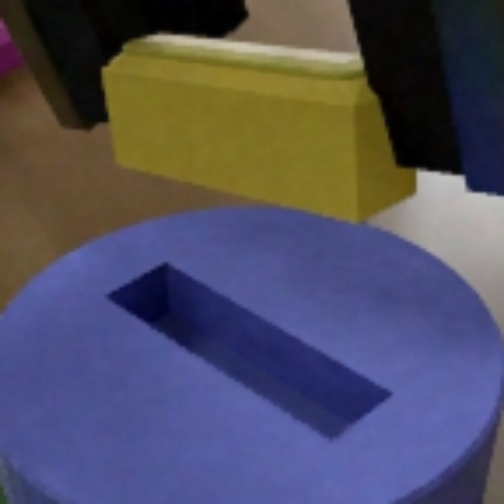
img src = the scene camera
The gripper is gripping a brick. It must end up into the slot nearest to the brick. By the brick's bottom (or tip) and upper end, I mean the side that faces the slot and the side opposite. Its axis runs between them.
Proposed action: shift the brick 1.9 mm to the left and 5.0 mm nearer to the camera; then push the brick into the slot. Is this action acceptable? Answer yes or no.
No. Swing the brick's upper end 4 degrees to the right and 11 degrees nearer to the camera, pivoting on its bottom. Then make that move, and guide it straight in.
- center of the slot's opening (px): x=239, y=342
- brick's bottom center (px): x=253, y=178
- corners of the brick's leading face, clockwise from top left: x=117, y=165, x=173, y=143, x=416, y=194, x=357, y=223
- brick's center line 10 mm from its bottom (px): x=243, y=68
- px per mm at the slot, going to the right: 9.8
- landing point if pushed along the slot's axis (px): x=256, y=312
